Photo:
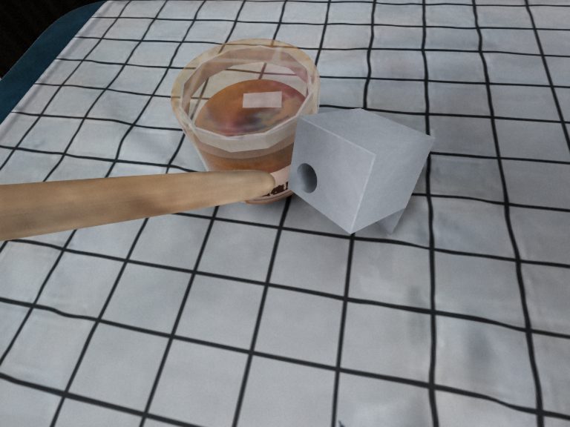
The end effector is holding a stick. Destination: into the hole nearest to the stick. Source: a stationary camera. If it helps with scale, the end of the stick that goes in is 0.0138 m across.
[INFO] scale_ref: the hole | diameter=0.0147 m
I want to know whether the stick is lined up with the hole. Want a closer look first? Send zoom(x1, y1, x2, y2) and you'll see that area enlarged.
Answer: zoom(140, 60, 350, 270)
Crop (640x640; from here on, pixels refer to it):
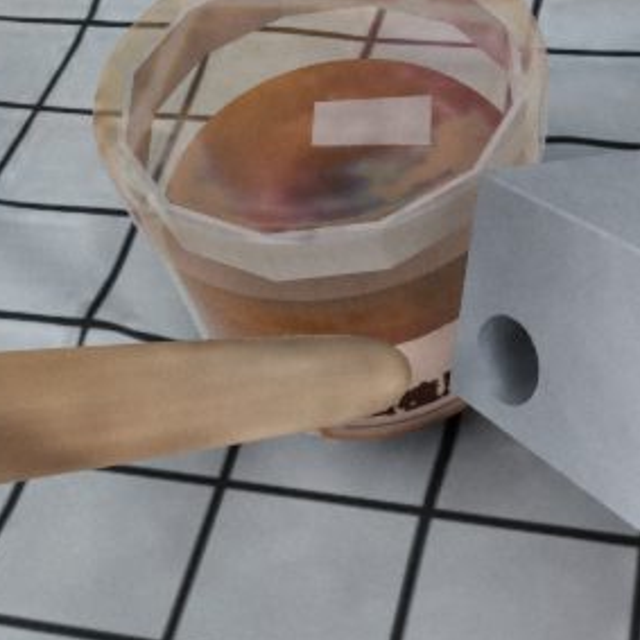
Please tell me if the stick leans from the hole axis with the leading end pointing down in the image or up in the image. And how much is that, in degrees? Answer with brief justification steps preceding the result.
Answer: Leading end at (399, 372)
30 mm back along its center line: (211, 393)
If it were straight, that would be at (214, 423)
The difference has a component of 28.9 px up in the image
At about 7.79 px/mm, that's 28.9 / 7.79 = 3.7 mm
Its back end leans asin(3.7 / 30) = 7° that way, so its leading end points down in the image
Final answer: 7° down
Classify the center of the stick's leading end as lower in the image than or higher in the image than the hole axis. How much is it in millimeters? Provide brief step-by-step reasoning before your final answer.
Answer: Leading end at (399, 372), hole at (506, 360)
Gap along the axis ≈ 18.7 mm
Pushed straight in, it lands at (493, 346)
Its miss has a component of 17.5 px up in the image
Scale that way ≈ 6.32 px/mm
Offset = 17.5 / 6.32 = 2.8 mm
Final answer: 2.8 mm higher
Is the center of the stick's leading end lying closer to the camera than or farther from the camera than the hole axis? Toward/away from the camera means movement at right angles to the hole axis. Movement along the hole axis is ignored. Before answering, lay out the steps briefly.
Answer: Leading end at (399, 372), hole at (506, 360)
Gap along the axis ≈ 18.7 mm
Pushed straight in, it lands at (493, 346)
Its miss has a component of 9.0 px farther from the camera
Scale that way ≈ 4.06 px/mm
Offset = 9.0 / 4.06 = 2.2 mm
Final answer: Farther
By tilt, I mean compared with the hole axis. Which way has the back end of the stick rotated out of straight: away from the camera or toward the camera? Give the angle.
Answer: Toward the camera, 2°
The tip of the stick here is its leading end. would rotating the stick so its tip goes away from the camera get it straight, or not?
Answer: no
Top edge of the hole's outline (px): (494, 315)
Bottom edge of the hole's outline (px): (518, 405)
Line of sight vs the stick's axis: 55°
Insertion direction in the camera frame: [0.78, -0.28, 0.57]
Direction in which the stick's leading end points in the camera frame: [0.78, -0.16, 0.60]
